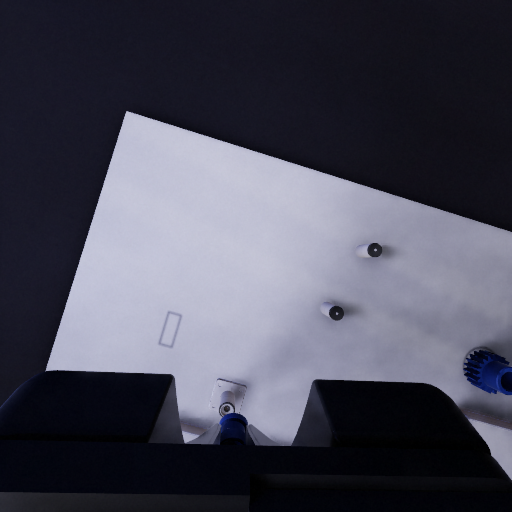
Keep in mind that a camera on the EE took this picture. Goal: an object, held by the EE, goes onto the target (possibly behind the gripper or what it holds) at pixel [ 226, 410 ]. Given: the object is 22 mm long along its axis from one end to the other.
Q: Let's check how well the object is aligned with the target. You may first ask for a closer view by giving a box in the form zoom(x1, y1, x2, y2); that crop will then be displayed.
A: zoom(190, 380, 290, 480)
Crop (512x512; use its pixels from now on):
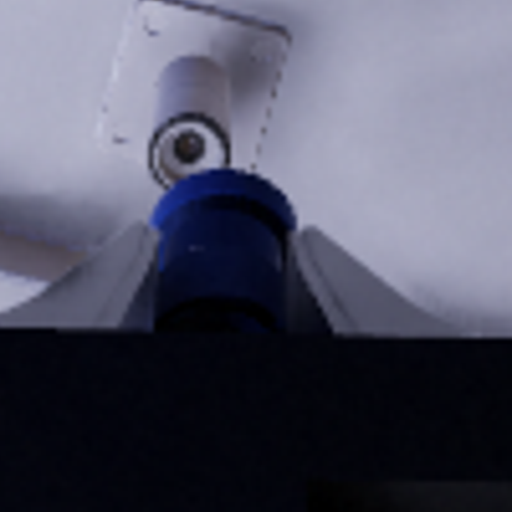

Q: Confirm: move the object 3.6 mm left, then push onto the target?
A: Not yet. Tilt the object's rear end 15° toward the camera, pivoting on its leading end. Then make that move, and slide it straight on.

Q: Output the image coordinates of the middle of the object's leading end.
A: (223, 227)

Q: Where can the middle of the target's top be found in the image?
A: (189, 157)

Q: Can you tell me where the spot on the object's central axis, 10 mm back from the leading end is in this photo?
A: (219, 315)

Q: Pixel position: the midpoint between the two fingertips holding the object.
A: (213, 269)

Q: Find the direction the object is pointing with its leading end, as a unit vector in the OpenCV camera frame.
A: [-0.04, -0.25, 0.97]

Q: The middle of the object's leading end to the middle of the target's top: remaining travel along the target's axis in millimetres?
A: 12.9 mm

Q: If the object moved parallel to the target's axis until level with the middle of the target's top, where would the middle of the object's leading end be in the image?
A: (224, 161)
